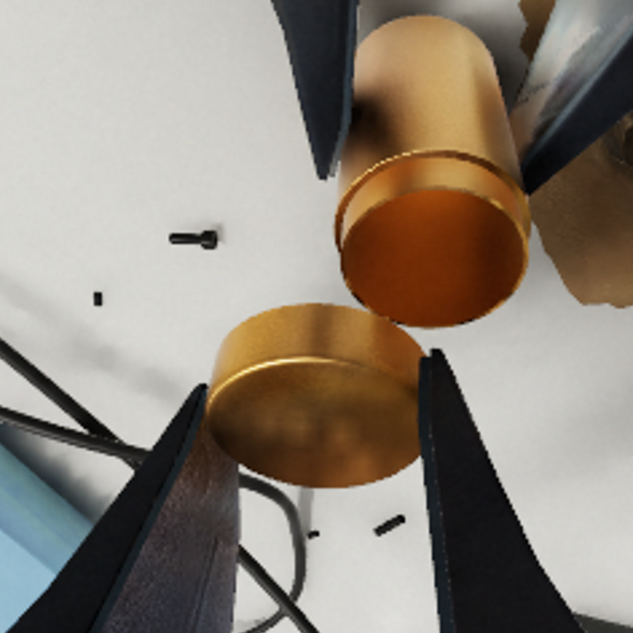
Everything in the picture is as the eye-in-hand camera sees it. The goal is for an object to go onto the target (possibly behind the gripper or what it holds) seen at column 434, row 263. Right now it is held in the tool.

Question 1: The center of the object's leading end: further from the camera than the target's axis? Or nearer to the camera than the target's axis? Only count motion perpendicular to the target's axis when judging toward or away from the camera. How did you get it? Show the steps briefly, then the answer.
Leading end at [322, 378], target at [434, 263]
Gap along the axis ≈ 16.4 mm
Pushed straight on, it lands at [329, 304]
Its miss has a component of 43.0 px further from the camera
Scale that way ≈ 4.46 px/mm
Offset = 43.0 / 4.46 = 9.6 mm
So: further
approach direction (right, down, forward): [0.09, -0.54, 0.83]
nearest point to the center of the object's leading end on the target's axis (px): [439, 337]
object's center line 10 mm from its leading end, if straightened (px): [317, 430]
